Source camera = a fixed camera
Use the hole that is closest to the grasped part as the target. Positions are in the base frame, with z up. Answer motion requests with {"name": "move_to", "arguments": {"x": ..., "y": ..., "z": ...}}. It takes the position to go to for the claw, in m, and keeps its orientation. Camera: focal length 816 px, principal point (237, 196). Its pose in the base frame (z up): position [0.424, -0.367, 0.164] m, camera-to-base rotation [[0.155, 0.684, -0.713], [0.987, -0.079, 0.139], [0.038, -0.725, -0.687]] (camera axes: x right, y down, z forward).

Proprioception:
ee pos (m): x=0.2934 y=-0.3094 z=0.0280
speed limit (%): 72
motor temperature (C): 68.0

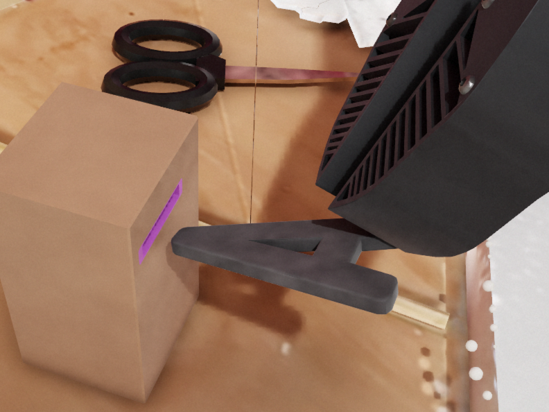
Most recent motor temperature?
68.0 C

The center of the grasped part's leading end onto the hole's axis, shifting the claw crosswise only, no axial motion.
{"name": "move_to", "arguments": {"x": 0.2923, "y": -0.3088, "z": 0.0326}}

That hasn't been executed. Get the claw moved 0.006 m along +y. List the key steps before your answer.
Now at x=0.2934 y=-0.3094 z=0.0280
Move by x=0.0000 y=0.0060 z=0.0000
x: 0.2934 + 0.0000 = 0.2934
y: -0.3094 + 0.0060 = -0.3034
z: 0.0280 + 0.0000 = 0.0280
Answer: {"name": "move_to", "arguments": {"x": 0.2934, "y": -0.3034, "z": 0.0280}}
